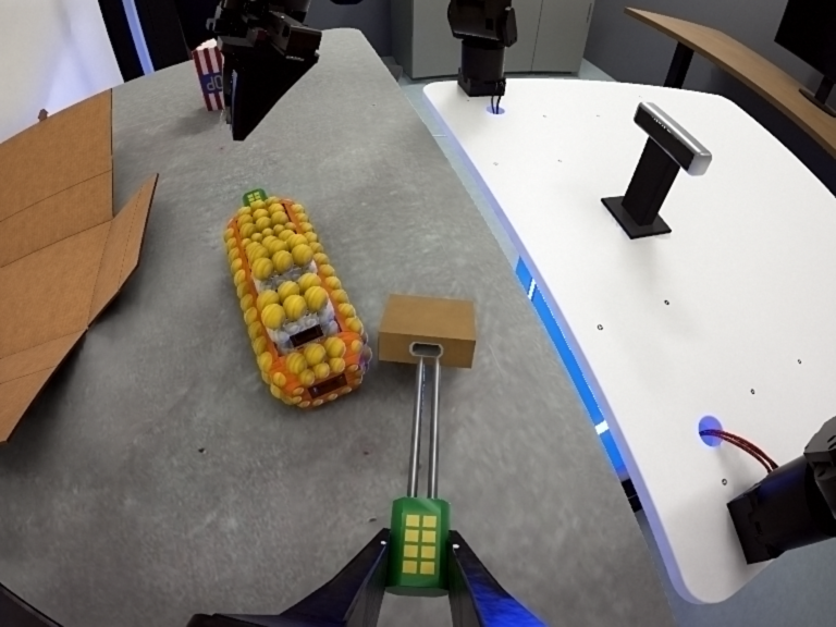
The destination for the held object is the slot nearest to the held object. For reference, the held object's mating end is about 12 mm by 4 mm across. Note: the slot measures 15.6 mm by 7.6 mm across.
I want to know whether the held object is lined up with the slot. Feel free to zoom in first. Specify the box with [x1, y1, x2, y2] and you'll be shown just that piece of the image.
[360, 300, 480, 420]
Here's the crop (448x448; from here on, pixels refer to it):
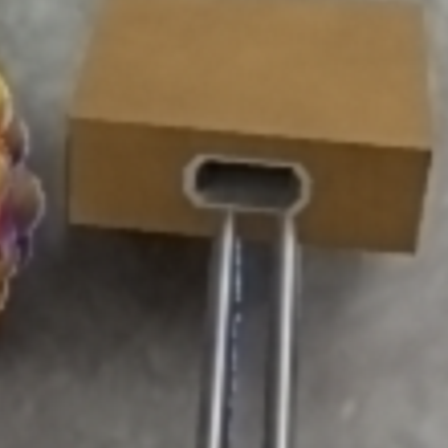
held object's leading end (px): [257, 214]
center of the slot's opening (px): [247, 185]
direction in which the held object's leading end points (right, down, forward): [0.05, -0.63, 0.78]
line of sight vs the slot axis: 34°
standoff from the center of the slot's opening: 13 mm
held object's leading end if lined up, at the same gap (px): [241, 236]
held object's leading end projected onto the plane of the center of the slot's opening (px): [262, 164]
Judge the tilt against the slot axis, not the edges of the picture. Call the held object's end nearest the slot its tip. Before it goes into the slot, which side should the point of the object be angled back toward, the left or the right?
It should be angled back toward the right.
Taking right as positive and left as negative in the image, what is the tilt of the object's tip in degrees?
-3°
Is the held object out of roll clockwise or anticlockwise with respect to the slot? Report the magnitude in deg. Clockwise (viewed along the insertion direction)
1° anticlockwise
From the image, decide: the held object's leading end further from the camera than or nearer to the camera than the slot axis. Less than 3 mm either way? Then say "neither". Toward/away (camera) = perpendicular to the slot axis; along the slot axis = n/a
nearer
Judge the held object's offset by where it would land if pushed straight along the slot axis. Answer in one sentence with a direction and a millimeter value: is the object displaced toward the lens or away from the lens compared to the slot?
It is displaced 4 mm toward the lens.
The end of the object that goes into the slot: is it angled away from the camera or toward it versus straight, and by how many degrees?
Toward the camera, 10°
